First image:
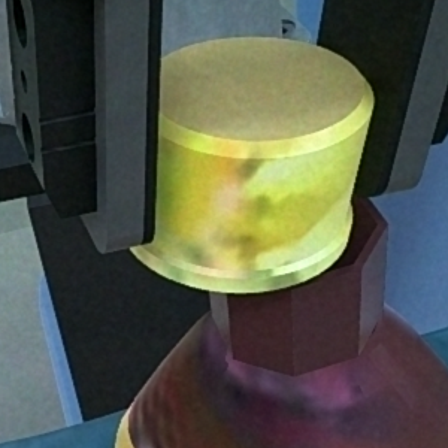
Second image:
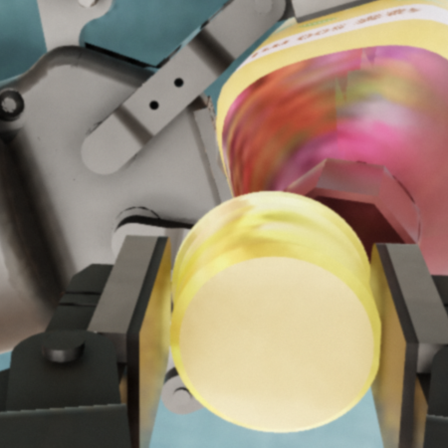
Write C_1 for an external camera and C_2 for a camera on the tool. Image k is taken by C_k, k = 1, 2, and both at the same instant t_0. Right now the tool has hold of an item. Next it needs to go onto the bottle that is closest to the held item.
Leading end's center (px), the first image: (233,223)
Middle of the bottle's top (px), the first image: (292,226)
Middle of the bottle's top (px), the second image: (337,262)
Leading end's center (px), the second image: (271,282)
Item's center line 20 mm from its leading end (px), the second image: (272,336)
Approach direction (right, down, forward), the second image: [0.18, -0.24, 0.95]
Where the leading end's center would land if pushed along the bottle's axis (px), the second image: (277,268)
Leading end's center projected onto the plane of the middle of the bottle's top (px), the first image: (235,255)
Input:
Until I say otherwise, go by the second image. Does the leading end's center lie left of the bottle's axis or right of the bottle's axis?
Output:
Left
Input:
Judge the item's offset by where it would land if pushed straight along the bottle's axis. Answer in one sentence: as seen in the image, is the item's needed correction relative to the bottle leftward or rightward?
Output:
Its needed correction is rightward.
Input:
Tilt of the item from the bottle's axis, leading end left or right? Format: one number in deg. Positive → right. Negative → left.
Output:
-9.0
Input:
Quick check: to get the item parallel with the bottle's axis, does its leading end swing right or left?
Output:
Right
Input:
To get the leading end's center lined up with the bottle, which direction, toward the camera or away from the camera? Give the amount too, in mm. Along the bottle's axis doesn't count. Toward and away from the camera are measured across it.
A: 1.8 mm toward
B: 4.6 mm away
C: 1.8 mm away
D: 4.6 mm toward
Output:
D
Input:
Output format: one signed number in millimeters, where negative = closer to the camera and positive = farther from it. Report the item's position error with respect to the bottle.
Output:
4.6
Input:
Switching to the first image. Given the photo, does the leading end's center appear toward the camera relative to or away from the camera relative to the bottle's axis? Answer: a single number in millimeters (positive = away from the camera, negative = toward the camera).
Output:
-5.9
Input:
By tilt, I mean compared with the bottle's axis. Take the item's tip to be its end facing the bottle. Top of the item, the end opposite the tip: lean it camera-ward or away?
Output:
Camera-ward
